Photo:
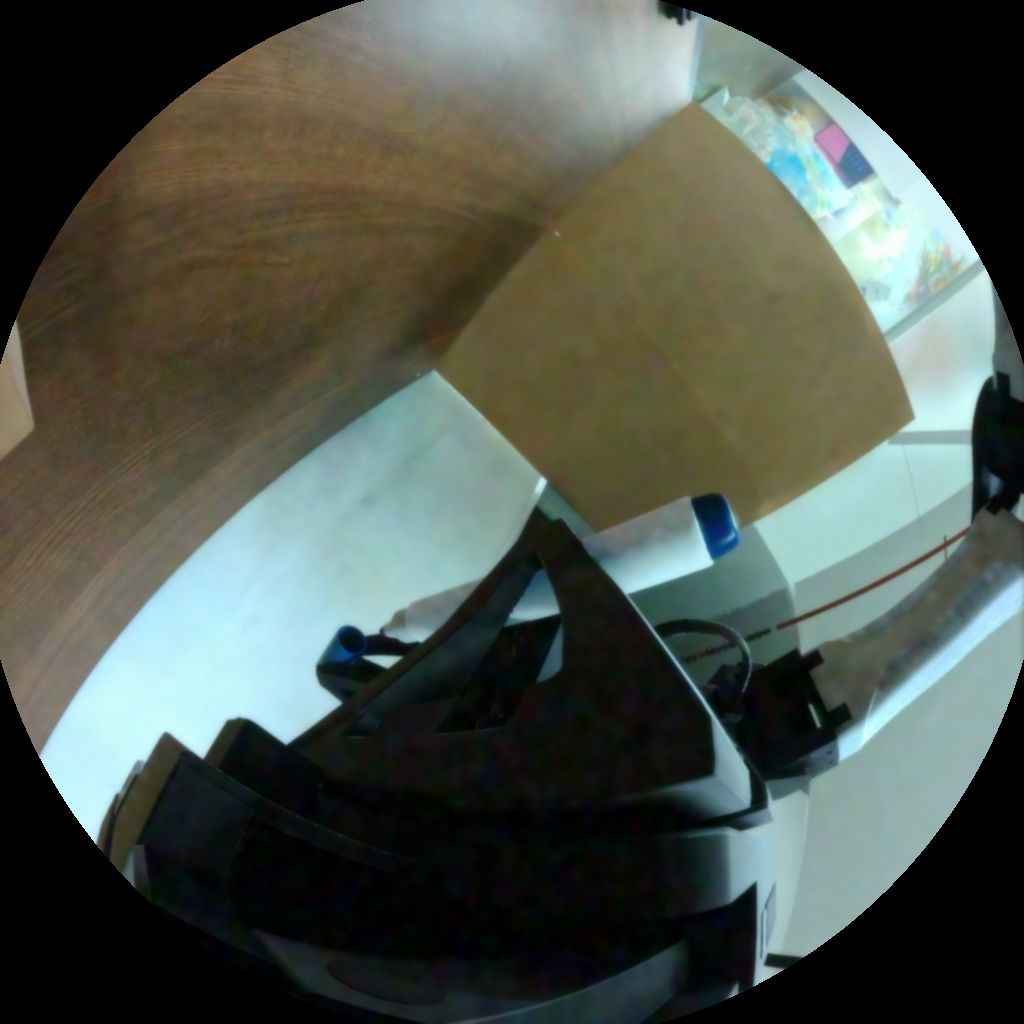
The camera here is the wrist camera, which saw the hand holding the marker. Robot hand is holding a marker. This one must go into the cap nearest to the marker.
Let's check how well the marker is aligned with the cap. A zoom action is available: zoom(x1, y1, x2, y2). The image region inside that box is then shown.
zoom(310, 580, 450, 720)
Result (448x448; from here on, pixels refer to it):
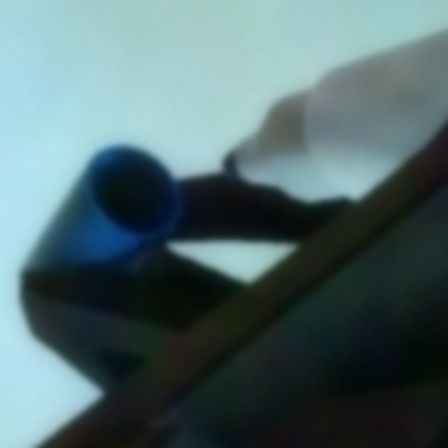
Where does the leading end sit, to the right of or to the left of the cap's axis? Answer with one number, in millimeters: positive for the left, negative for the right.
-7.3
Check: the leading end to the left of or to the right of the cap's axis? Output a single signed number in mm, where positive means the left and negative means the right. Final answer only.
-7.3
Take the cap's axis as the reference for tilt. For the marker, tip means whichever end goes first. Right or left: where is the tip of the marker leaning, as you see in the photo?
left
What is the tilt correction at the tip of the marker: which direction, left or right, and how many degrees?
Right, 17°
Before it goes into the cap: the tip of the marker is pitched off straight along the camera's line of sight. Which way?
Away from the lens
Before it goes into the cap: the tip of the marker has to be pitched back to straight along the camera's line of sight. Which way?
Toward the lens
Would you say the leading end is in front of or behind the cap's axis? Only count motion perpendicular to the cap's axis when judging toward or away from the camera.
in front
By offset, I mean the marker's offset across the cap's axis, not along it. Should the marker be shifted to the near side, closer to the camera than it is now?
No
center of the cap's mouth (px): [134, 191]
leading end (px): [226, 166]
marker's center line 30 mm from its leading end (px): [373, 128]
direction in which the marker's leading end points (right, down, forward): [-0.78, 0.36, 0.51]
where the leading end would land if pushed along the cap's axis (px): [159, 241]
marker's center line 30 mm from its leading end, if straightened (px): [339, 40]
